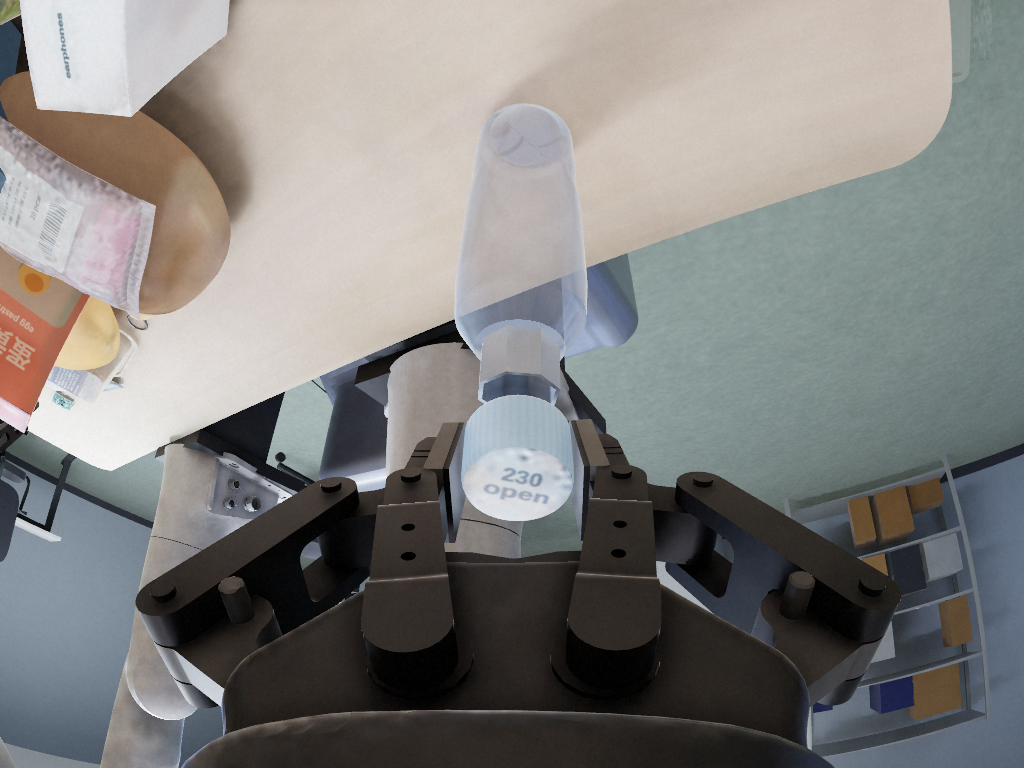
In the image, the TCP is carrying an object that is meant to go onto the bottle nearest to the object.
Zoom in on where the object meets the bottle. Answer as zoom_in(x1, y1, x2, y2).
zoom_in(420, 330, 660, 570)
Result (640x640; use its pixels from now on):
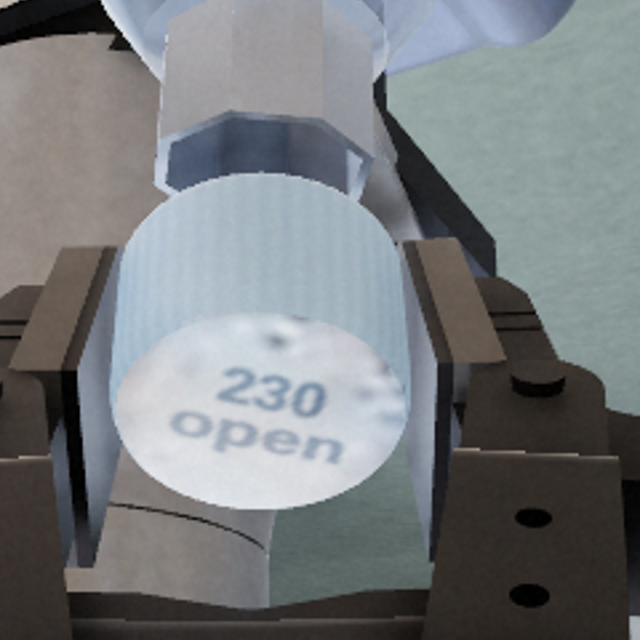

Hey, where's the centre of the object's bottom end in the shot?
[260, 282]

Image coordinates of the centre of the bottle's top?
[262, 172]

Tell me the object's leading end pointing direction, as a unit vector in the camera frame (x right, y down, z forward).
[0.01, -0.58, 0.81]

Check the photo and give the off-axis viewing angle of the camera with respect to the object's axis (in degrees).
41

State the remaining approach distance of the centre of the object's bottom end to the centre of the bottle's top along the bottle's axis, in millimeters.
15 mm

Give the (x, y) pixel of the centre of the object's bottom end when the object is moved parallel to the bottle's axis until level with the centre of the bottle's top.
[263, 172]

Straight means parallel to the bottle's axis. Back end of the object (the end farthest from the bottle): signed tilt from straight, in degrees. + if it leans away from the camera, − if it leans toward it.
-22°

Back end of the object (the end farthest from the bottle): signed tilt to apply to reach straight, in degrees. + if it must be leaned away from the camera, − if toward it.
22°
